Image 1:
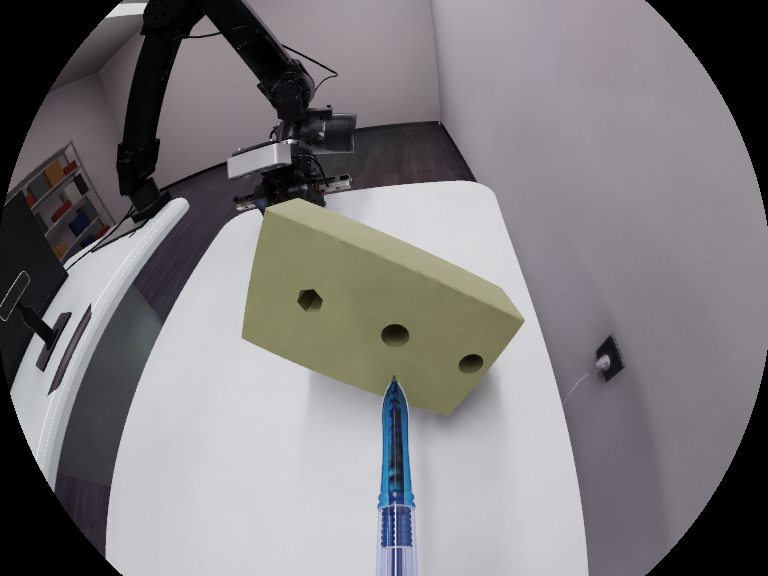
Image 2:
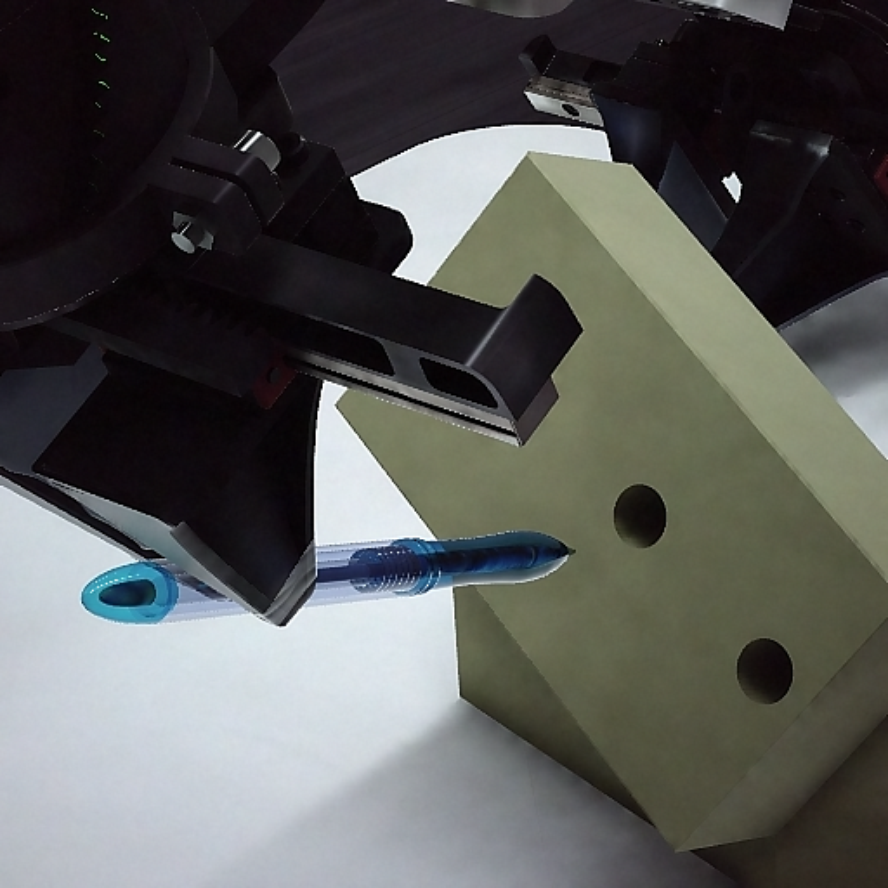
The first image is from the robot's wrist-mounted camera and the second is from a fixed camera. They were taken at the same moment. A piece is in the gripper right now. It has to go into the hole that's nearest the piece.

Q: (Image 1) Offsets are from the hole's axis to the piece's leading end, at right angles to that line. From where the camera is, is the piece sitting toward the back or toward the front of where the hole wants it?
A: back
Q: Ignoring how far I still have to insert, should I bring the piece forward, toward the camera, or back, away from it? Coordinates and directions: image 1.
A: I should bring it forward.
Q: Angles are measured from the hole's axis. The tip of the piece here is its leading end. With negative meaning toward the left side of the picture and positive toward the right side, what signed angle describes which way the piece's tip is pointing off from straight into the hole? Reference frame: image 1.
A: -3°
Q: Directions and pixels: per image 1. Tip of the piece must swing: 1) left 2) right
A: 2
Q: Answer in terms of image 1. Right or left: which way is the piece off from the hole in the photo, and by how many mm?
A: Right, 0.6 mm
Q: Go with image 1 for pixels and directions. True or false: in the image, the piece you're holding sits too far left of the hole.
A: False
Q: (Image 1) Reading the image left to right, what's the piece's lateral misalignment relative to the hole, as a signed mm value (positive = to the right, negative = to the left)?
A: +0.6 mm
